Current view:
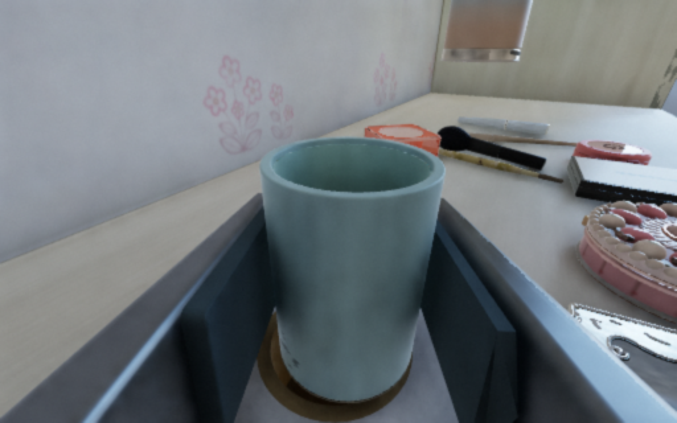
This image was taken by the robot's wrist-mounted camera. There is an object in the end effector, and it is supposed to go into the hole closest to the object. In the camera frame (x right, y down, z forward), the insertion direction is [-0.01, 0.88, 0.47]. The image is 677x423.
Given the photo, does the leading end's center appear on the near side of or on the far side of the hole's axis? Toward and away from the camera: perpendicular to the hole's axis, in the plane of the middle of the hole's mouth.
Near side

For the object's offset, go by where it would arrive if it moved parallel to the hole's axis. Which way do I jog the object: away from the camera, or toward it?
away

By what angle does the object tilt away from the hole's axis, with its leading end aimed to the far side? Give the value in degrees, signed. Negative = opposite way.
0

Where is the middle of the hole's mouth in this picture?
x=334, y=340

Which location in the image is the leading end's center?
x=345, y=340

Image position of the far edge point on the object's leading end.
x=345, y=294

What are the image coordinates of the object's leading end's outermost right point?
x=410, y=341

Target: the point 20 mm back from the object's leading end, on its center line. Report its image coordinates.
x=347, y=278

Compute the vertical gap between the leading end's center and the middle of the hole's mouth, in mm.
3

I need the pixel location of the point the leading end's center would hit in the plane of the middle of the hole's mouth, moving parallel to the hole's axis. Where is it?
x=345, y=347
